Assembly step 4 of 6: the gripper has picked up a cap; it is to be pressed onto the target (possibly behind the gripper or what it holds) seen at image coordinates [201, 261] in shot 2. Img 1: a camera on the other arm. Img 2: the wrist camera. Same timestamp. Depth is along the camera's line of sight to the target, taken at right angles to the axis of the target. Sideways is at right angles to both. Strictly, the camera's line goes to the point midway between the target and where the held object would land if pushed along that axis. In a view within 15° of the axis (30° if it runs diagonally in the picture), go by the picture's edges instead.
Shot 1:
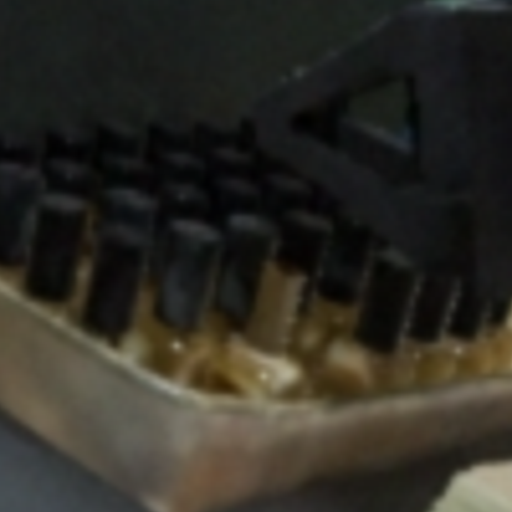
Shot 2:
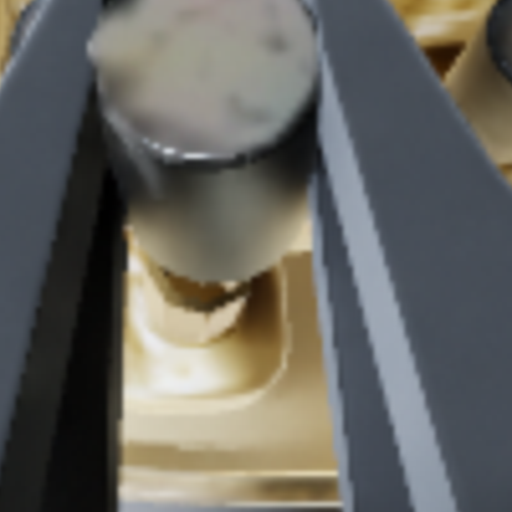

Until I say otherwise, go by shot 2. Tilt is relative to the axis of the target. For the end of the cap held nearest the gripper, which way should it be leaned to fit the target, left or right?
right
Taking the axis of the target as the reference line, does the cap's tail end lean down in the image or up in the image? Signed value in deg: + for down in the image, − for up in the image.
-5
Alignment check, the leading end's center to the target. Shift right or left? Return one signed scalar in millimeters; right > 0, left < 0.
0.0
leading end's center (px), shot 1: x=307, y=175
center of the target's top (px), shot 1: x=284, y=269
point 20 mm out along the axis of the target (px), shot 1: x=300, y=205
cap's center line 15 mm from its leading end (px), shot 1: x=311, y=124
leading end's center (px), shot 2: x=216, y=198
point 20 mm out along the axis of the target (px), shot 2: x=210, y=222
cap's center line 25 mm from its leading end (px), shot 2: x=208, y=81
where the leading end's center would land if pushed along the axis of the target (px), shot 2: x=201, y=260
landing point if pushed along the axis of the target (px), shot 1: x=284, y=269
